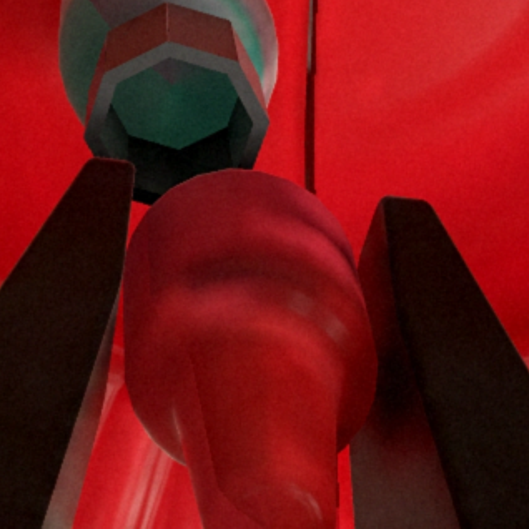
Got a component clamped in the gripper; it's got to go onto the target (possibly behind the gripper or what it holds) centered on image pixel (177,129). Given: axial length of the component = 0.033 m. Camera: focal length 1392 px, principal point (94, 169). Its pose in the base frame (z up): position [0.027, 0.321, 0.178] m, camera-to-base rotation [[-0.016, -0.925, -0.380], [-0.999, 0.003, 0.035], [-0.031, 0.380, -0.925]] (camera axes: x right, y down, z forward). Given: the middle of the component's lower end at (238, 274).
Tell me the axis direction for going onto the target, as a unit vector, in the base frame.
[0.00, 0.00, -1.00]
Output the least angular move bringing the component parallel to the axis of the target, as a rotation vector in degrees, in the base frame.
[2, 4, 0]
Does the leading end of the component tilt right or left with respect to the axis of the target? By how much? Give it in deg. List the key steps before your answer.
Leading end at (238, 274)
30 mm back along its center line: (250, 495)
If it were straight, that would be at (266, 470)
The difference has a component of 17.7 px left
At about 14.55 px/mm, that's 17.7 / 14.55 = 1.2 mm
Its back end leans asin(1.2 / 30) = 2° that way, so its leading end points right
Final answer: Right, 2 degrees
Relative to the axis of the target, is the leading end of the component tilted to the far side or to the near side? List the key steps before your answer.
If it were straight, the component would be seen about 27° from end-on
It's seen about 31° from end-on
Its back end leans 31 - 27 = 4° to the far side, so its leading end points to the near side
Final answer: Near side
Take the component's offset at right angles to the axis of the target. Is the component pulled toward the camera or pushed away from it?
pushed
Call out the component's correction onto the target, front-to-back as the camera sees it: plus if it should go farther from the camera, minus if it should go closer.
-11.0 mm
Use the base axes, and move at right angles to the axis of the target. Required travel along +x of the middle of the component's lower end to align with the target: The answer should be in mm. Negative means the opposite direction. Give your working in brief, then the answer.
Move right ≈ -4.0 mm, along [0.11, -0.99, 0.00]
Move to the far side ≈ -11.0 mm, along [-0.99, -0.11, 0.00]
x: -4.0 × 0.11 + -11.0 × -0.99 = 10.5 mm
Final answer: 10.5
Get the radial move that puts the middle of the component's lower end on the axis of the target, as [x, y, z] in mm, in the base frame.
[10.5, 5.3, 0.0]
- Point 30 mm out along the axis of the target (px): (187, 277)
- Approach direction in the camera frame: [0.03, -0.38, 0.92]
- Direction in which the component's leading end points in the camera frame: [0.06, -0.44, 0.89]
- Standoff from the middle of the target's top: 8.6 mm
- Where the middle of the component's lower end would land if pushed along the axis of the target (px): (232, 233)
